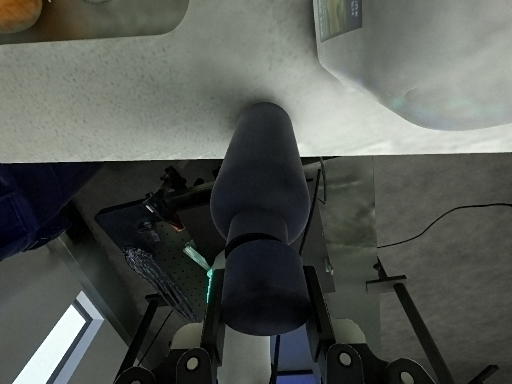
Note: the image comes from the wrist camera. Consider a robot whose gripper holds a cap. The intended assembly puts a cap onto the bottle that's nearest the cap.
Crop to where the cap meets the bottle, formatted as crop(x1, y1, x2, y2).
crop(190, 200, 330, 340)
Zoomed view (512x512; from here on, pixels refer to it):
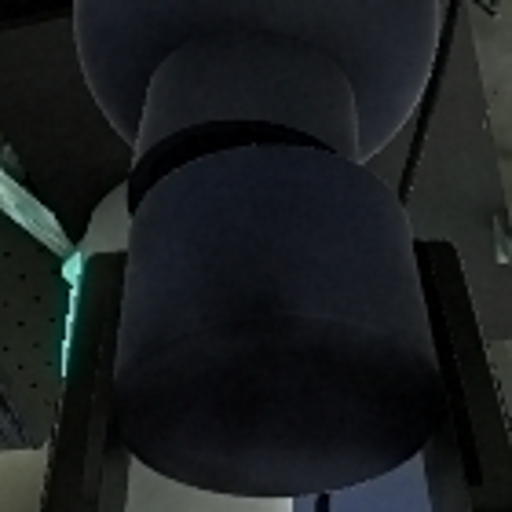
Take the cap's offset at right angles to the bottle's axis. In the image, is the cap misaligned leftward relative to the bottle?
No
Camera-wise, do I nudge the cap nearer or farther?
nearer
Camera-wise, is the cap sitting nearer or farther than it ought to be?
farther
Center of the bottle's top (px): (244, 206)
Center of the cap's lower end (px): (269, 240)
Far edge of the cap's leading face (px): (264, 324)
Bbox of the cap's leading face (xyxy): [129, 140, 409, 324]
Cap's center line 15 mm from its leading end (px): (273, 330)
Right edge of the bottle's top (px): (364, 213)
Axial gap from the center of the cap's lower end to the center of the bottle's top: 4 mm
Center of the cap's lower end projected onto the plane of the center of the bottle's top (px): (269, 220)
